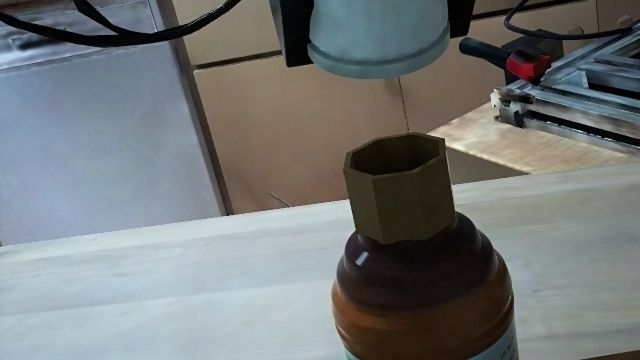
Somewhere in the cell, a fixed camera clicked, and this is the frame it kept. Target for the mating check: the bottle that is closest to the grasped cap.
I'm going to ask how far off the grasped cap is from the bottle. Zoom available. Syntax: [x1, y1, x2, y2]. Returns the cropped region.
[190, 0, 520, 330]
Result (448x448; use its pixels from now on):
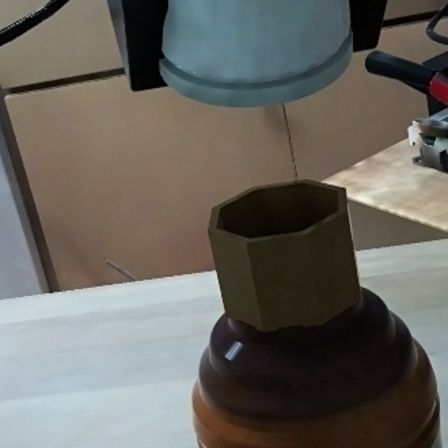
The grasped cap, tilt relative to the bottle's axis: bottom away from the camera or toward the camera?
Away
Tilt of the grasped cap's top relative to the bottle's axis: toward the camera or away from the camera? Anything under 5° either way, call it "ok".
Toward
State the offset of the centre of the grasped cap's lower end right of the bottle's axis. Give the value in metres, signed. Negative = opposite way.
0.0008
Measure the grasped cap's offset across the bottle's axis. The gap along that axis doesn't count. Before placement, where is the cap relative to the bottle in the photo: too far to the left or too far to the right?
It's too far to the right.
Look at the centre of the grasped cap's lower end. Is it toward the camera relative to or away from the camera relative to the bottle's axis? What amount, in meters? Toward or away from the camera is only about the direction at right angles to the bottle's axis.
Toward, 0.0017 m
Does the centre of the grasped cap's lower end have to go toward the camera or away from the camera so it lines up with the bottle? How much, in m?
Away, 0.0017 m
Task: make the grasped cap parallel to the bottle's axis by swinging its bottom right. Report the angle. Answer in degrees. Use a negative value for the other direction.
6
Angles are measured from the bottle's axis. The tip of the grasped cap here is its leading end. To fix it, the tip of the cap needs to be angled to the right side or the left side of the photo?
It needs to be angled to the right side.
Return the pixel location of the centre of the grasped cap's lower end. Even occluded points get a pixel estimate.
[255, 57]
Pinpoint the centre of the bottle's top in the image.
[278, 209]
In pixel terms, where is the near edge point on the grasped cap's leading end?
[261, 108]
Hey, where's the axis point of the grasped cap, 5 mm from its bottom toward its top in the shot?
[253, 28]
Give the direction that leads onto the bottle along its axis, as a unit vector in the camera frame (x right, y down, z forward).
[0.20, 0.89, 0.40]
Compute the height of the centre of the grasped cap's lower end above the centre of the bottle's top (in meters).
0.0266 m
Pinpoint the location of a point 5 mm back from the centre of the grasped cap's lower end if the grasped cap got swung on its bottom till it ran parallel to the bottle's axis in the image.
[249, 25]
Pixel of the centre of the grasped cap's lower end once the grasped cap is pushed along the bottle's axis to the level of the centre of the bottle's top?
[283, 212]
